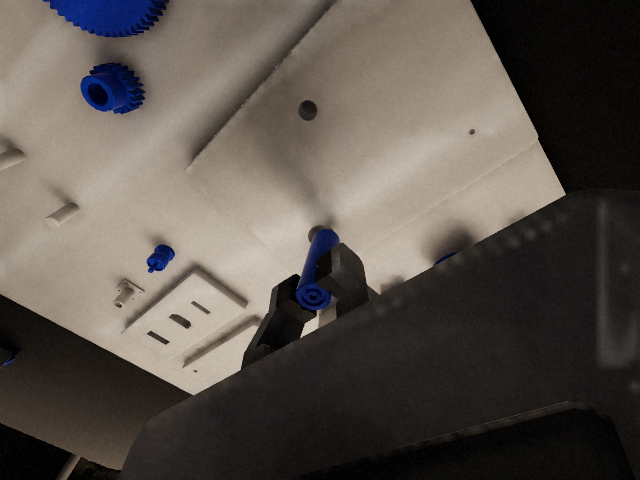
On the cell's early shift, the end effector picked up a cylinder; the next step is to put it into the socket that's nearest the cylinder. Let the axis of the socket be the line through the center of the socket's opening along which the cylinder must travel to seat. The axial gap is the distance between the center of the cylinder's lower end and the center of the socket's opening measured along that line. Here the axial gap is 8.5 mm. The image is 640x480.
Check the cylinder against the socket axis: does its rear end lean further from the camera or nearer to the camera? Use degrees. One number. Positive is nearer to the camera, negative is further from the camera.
4
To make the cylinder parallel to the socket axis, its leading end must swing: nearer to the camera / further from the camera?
Nearer
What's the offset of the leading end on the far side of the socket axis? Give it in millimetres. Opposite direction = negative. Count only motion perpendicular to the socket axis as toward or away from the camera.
-3.5
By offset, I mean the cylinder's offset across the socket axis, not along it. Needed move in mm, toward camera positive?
-3.5 mm
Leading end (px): (326, 240)
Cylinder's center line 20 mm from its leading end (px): (321, 260)
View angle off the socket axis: 35 degrees
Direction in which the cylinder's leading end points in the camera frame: [0.14, -0.51, 0.85]
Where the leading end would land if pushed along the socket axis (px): (327, 232)
